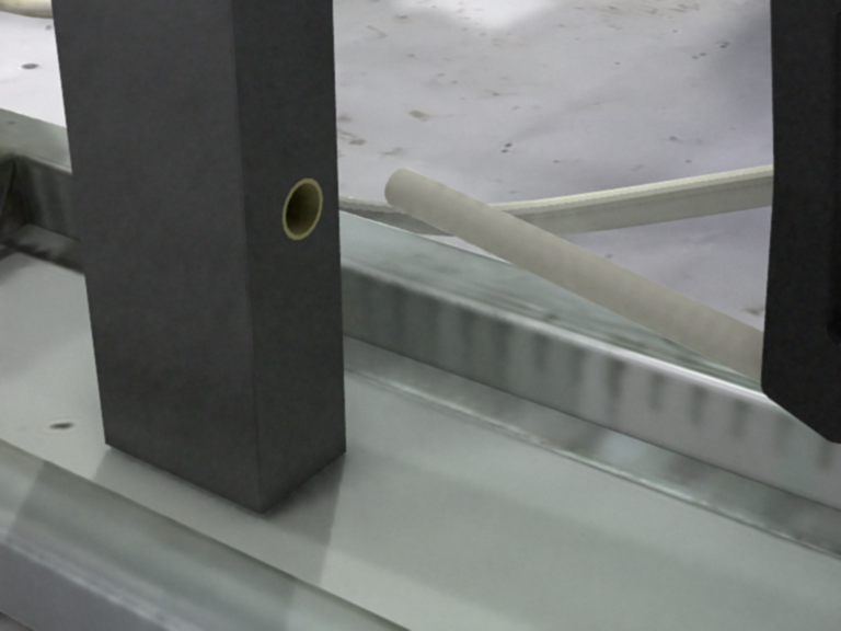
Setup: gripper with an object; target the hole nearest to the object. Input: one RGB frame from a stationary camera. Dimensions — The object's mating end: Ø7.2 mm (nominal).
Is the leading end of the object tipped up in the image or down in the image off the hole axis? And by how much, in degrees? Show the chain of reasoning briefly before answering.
Leading end at (396, 185)
50 mm back along its center line: (639, 300)
If it were straight, that would be at (654, 260)
The difference has a component of 42.0 px down in the image
At about 6.41 px/mm, that's 42.0 / 6.41 = 6.6 mm
Its rear end leans asin(6.6 / 50) = 8° that way, so its leading end points up in the image
Answer: 8° up

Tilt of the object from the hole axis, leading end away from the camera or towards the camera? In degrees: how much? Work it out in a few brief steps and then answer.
If it were straight, the object would be seen about 57° from end-on
It's seen about 57° from end-on
Its rear end leans 57 - 57 = 0°
Answer: 0°

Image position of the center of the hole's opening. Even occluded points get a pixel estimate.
(302, 209)

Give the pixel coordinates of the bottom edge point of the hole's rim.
(295, 235)

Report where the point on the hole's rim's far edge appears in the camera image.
(318, 213)

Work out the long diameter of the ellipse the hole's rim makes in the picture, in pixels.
54

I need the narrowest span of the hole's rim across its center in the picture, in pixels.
31

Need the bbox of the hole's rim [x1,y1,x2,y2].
[285, 183, 319, 235]

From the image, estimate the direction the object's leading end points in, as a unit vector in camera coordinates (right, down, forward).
[-0.77, -0.40, 0.49]

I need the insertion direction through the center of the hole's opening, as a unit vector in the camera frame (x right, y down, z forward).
[-0.82, -0.28, 0.51]

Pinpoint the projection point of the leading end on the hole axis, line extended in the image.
(381, 234)

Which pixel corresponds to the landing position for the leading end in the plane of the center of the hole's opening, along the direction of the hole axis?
(316, 161)

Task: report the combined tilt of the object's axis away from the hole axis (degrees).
8
